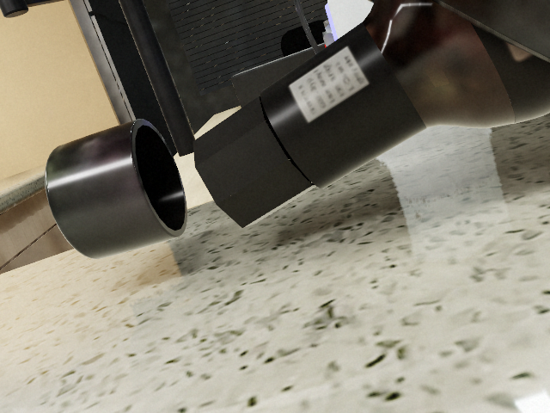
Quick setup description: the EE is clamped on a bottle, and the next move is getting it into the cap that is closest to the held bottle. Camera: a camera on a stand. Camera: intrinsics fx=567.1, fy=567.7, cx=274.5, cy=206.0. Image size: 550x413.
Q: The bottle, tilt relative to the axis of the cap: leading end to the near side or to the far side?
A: Far side
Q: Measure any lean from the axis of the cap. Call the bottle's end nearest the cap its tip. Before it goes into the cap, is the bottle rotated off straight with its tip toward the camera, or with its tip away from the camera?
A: It's rotated with its tip away from the camera.
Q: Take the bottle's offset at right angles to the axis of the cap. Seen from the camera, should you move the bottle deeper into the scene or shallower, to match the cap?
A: Shallower
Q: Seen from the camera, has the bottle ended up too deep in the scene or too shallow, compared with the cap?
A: Too deep
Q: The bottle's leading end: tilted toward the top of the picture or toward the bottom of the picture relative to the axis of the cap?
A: Down
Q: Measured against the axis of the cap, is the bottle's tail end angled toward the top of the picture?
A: Yes
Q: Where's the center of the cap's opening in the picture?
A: [161, 178]
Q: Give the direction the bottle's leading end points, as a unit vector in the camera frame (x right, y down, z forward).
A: [-0.82, 0.50, 0.28]
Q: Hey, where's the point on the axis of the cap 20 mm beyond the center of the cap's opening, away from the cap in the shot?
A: [230, 156]
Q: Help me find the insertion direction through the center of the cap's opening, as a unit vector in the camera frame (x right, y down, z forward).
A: [-0.95, 0.27, 0.15]
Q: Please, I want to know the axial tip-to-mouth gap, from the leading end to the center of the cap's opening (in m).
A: 0.0160
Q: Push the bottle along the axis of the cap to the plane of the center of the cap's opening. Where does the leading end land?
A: [170, 200]
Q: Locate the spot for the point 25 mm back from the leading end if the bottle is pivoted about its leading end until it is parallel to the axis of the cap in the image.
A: [314, 157]
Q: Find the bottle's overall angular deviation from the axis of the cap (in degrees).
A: 16.8
